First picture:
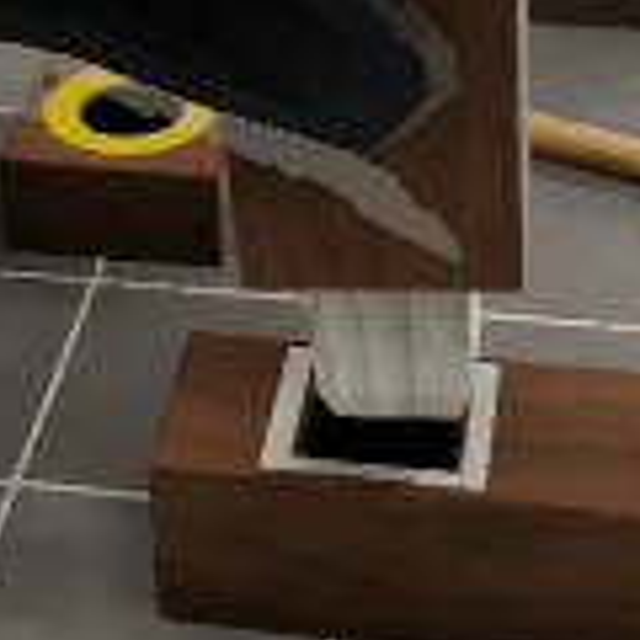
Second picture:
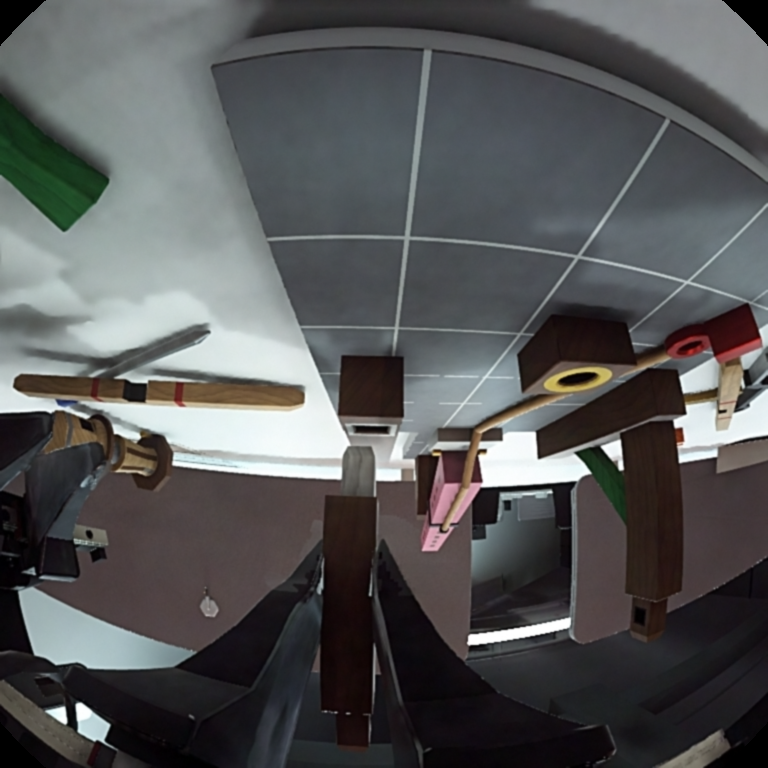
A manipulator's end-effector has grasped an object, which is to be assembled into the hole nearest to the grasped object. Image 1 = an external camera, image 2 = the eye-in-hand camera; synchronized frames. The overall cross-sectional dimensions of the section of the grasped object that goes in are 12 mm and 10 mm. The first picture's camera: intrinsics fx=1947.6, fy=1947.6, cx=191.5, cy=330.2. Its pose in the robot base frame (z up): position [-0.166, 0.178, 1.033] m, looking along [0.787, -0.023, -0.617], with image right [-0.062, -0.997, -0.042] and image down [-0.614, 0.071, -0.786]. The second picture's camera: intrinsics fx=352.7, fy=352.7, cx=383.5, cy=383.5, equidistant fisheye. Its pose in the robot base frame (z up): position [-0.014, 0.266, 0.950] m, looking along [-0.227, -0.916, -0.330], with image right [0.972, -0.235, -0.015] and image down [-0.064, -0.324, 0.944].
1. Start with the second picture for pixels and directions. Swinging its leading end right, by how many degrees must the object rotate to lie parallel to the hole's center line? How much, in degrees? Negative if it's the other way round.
-1
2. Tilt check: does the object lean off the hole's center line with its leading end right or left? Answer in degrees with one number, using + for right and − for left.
+1
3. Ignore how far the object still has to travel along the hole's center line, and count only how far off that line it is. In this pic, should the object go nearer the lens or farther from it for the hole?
Nearer
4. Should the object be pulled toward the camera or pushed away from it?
pulled
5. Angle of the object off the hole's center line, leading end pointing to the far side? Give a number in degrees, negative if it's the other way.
+4
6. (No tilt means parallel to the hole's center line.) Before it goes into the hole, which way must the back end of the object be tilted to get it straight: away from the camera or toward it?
The back end must be tilted 4° away from the camera.
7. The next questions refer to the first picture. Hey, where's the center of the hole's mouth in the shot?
(382, 414)
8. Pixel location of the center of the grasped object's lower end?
(402, 386)
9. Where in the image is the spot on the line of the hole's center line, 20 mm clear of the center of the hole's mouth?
(387, 215)
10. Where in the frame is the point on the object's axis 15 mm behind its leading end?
(391, 231)
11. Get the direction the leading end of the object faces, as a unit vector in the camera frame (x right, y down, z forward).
[0.12, 0.79, 0.61]
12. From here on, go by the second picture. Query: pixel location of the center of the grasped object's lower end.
(360, 449)
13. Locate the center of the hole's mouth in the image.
(371, 430)
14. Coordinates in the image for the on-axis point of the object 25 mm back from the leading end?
(357, 527)
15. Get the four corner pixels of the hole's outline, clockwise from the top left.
(352, 425), (390, 426), (388, 434), (354, 433)
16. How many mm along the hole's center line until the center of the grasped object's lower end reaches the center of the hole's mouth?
6.0 mm
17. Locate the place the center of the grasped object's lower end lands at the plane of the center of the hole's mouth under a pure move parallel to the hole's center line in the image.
(361, 431)
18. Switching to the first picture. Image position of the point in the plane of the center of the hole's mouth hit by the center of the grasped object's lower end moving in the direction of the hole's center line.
(400, 443)
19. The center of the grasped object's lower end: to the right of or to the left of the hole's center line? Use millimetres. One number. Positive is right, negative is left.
+1.5
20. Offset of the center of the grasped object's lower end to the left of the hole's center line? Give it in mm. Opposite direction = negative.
-1.5
